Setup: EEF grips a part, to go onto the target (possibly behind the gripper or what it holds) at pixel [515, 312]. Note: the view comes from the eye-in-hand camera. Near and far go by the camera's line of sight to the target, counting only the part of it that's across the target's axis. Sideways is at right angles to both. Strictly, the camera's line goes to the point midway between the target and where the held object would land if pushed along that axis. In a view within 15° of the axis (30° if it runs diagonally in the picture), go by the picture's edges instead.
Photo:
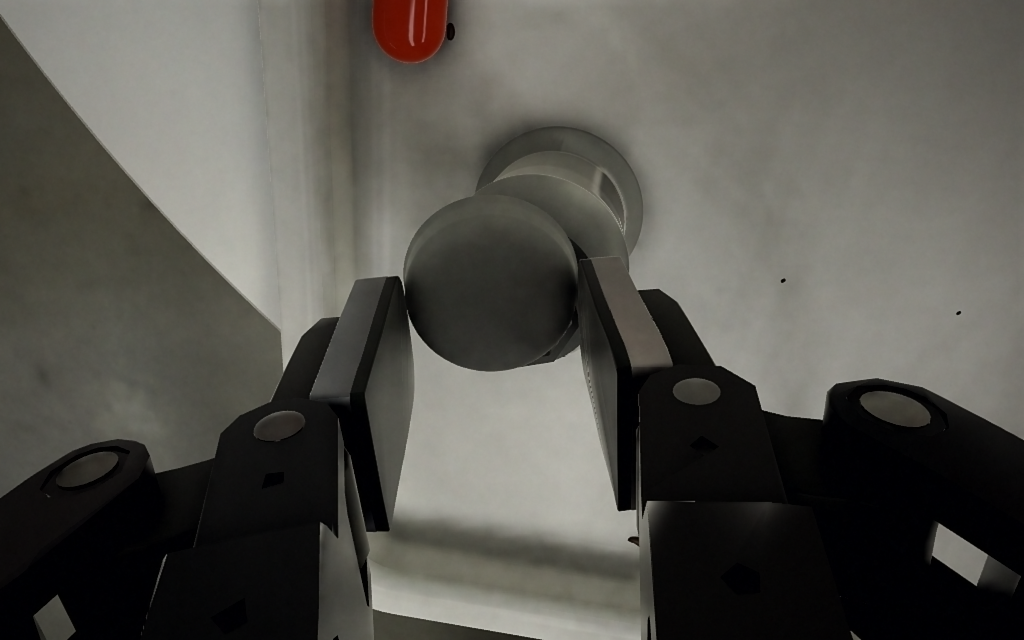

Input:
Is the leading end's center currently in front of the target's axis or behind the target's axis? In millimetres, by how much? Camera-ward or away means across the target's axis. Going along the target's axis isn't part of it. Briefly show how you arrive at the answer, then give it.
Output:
Leading end at [490, 278], target at [515, 312]
Gap along the axis ≈ 6.1 mm
Pushed straight on, it lands at [497, 266]
Its miss has a component of 33.4 px toward the viewer
Scale that way ≈ 5.07 px/mm
Offset = 33.4 / 5.07 = 6.6 mm
Final answer: In front, 6.6 mm
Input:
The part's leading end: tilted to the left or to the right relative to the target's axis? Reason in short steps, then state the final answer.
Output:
Leading end at [490, 278]
10 mm back along its center line: [491, 305]
If it were straight, that would be at [478, 300]
The difference has a component of 13.3 px to the right
At about 6.31 px/mm, that's 13.3 / 6.31 = 2.1 mm
Its back end leans asin(2.1 / 10) = 12° that way, so its leading end points to the left
Final answer: Left
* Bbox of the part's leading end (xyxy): [403, 194, 578, 353]
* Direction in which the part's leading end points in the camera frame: [-0.03, -0.47, 0.88]
